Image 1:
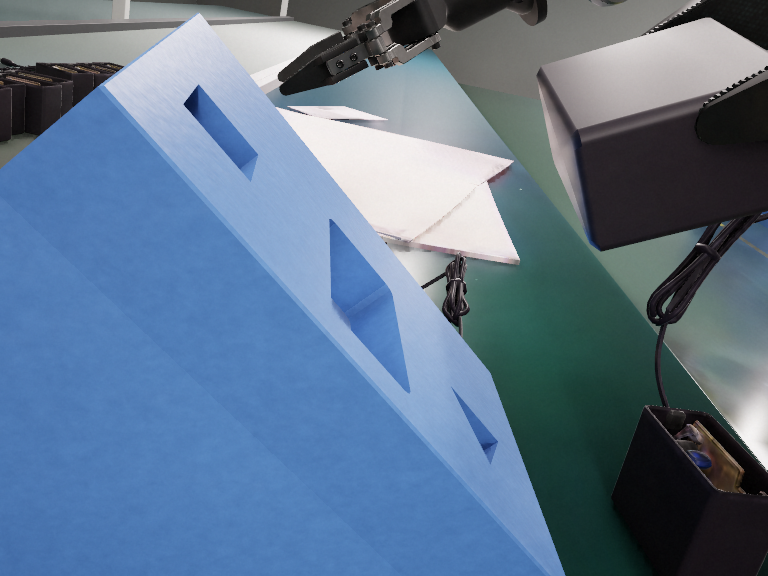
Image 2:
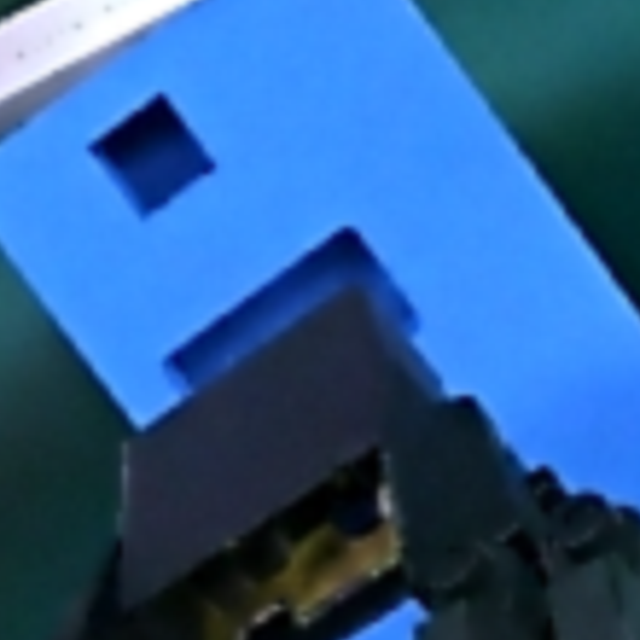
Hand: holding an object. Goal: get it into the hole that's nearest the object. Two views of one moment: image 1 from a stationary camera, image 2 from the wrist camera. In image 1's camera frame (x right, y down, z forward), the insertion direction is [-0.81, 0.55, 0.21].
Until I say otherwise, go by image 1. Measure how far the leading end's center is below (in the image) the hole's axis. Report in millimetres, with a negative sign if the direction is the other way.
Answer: -2.0
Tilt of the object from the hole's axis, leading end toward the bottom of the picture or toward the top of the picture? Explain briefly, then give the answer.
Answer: Leading end at (561, 152)
20 mm back along its center line: (655, 127)
If it were straight, that would be at (642, 96)
The difference has a component of 32.8 px toward the bottom of the picture
At about 4.72 px/mm, that's 32.8 / 4.72 = 6.9 mm
Its rear end leans asin(6.9 / 20) = 20° that way, so its leading end points toward the top of the picture
Answer: Up
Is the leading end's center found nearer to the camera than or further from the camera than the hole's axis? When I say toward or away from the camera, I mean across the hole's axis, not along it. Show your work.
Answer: Image 1: leading end at (561, 152), hole at (366, 297)
Image 2: leading end at (281, 409), hole at (291, 344)
Let g be the gap along the axis, d the offset away from image 1's camera, and s the offset downward in image 1
s ≈ -2.0 mm
In image 1 it looks 52.7 mm out along the axis: 0.97 g + 0.24 d = 52.7
In image 2 it looks -2.6 mm across the axis (right is positive): 0.99 d + 0.13 s = -2.6
Solving: g = 54.9 mm, d = -2.4 mm
Answer: Nearer
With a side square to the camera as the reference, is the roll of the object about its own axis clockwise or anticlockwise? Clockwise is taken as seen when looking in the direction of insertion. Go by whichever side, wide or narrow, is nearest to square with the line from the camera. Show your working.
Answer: Across its leading end, its midline runs from (549, 95) to (571, 205)
Square to the camera, that would run from (546, 93) to (574, 211)
So it's rolled about 23° anticlockwise
Answer: Anticlockwise
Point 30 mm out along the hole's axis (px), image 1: (472, 225)
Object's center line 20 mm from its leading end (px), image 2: (294, 485)
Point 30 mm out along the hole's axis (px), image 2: (294, 380)
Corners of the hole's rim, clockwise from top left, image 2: (156, 364), (350, 221), (427, 326), (233, 467)
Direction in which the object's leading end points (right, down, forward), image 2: [-0.11, -0.37, 0.92]
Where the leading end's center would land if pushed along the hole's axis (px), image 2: (278, 338)
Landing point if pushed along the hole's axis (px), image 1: (359, 292)
